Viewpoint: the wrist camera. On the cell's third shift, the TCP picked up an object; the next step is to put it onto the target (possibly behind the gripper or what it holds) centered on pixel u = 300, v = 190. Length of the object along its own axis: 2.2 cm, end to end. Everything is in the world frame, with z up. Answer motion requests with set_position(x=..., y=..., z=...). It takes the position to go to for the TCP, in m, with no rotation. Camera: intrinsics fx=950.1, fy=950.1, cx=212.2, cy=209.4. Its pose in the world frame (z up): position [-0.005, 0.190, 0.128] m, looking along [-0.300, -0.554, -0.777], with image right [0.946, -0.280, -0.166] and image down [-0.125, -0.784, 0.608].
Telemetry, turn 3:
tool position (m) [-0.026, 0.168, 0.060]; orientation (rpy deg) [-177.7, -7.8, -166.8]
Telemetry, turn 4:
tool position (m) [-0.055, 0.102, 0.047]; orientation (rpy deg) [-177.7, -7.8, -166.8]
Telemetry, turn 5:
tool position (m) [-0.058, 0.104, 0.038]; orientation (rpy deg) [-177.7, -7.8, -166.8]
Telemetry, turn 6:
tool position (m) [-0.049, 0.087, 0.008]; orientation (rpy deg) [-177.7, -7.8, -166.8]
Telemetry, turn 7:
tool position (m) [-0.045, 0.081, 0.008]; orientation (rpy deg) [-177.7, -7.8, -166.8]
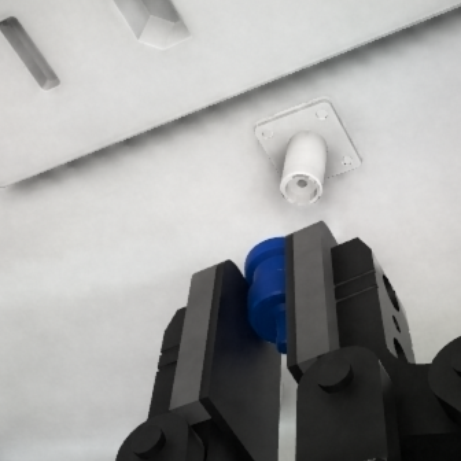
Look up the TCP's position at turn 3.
[-0.026, 0.168, 0.060]
